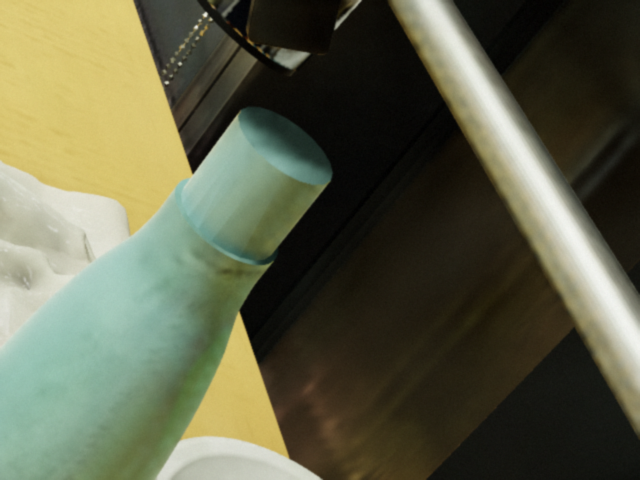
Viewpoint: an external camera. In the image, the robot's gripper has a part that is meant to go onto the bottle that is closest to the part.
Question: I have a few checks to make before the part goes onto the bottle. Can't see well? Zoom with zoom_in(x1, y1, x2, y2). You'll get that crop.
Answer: zoom_in(50, 0, 430, 380)
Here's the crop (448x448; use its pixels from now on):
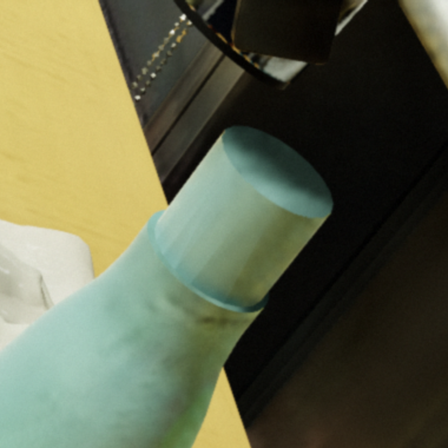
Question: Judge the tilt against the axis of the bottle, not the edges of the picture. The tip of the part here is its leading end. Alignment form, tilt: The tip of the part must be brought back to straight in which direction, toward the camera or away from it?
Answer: The tip must be brought back 10° away from the camera.
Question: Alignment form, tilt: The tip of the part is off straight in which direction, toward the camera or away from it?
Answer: The tip is off straight by 10° toward the camera.
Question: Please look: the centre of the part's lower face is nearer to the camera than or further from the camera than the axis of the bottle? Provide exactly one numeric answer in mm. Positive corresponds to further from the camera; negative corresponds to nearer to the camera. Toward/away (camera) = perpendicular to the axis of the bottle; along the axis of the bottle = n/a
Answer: 3
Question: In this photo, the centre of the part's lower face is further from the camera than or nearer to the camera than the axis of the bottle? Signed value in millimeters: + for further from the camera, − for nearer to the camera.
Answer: 3
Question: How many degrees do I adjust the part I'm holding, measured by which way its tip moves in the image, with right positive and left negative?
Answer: 5°
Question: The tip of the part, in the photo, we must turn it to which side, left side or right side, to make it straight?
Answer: right
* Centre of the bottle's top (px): (278,170)
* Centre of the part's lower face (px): (226,37)
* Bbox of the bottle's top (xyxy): [222, 125, 333, 217]
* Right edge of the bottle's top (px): (332,211)
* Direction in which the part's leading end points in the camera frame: [-0.66, 0.70, 0.27]
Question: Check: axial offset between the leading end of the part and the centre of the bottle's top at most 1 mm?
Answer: No
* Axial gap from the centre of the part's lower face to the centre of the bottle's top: 18 mm
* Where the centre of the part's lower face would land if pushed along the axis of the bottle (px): (185,94)
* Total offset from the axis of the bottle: 29 mm
